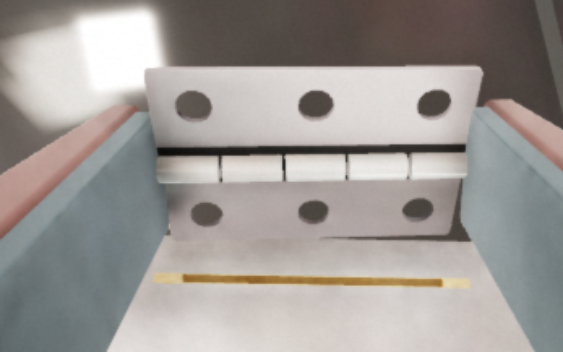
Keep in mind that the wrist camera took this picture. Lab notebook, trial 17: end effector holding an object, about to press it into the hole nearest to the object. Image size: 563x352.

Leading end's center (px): (313, 236)
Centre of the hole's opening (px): (313, 280)
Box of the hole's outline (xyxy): [180, 274, 443, 286]
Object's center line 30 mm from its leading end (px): (316, 86)
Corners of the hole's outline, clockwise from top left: (182, 274), (442, 278), (443, 286), (180, 282)
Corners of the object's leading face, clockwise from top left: (172, 237), (448, 230), (449, 235), (171, 241)
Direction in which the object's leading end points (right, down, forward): [-0.04, 0.74, 0.67]
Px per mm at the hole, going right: 5.3
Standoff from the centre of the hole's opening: 12.3 mm
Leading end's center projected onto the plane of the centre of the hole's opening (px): (311, 279)
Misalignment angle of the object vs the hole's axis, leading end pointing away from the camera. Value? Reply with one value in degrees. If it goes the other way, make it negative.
-4
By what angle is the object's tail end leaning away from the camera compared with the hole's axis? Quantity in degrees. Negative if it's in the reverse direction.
4
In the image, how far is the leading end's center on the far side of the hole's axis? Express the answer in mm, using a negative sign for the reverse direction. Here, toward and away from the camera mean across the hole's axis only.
0.2
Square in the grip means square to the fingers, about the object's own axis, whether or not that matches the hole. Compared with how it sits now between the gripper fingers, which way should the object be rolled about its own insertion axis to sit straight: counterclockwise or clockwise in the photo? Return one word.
clockwise
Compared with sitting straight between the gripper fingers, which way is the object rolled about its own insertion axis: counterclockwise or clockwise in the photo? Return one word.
counterclockwise
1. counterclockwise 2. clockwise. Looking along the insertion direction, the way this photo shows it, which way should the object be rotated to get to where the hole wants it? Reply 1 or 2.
2
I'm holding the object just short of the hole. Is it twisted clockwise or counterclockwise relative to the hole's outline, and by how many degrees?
Counterclockwise, 4 degrees.
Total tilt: 4°
